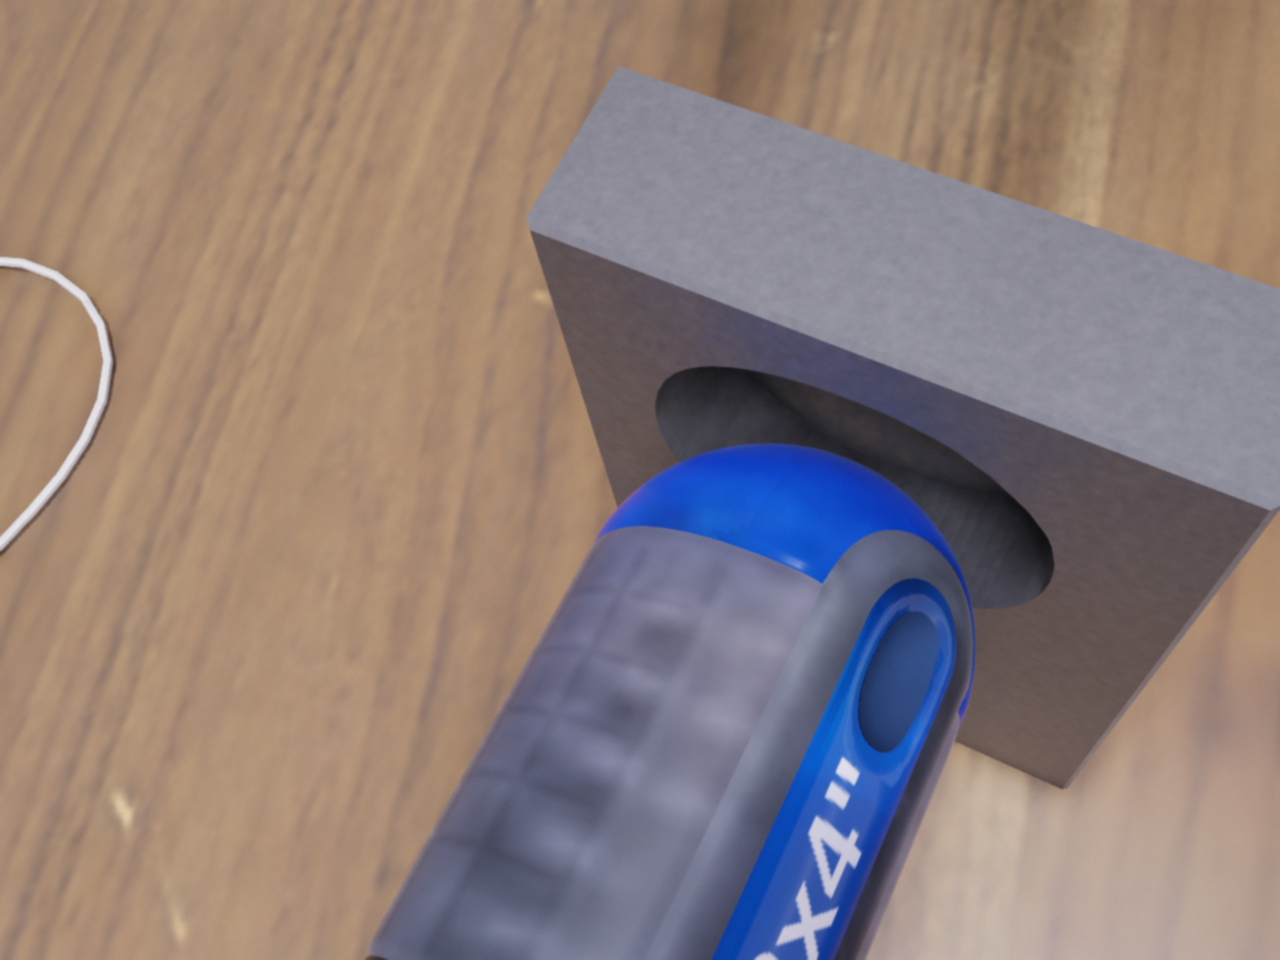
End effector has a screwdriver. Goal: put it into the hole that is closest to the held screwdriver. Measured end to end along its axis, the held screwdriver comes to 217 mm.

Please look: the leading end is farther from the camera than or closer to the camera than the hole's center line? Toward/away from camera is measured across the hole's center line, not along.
Closer

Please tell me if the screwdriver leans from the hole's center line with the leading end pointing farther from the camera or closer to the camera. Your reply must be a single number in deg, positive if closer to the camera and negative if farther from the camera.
-7

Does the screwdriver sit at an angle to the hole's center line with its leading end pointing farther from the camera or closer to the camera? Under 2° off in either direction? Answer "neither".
Farther

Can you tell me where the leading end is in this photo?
(844, 491)

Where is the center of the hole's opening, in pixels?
(845, 496)

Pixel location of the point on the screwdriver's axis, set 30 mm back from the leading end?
(695, 795)

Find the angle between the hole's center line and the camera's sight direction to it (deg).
68°

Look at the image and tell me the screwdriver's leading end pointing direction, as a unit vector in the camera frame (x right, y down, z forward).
[0.45, -0.79, 0.42]

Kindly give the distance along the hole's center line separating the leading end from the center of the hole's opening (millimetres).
0.5 mm

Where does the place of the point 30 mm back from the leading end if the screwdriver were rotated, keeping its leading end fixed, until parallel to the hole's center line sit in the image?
(692, 803)

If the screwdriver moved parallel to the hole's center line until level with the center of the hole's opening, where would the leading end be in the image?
(846, 487)
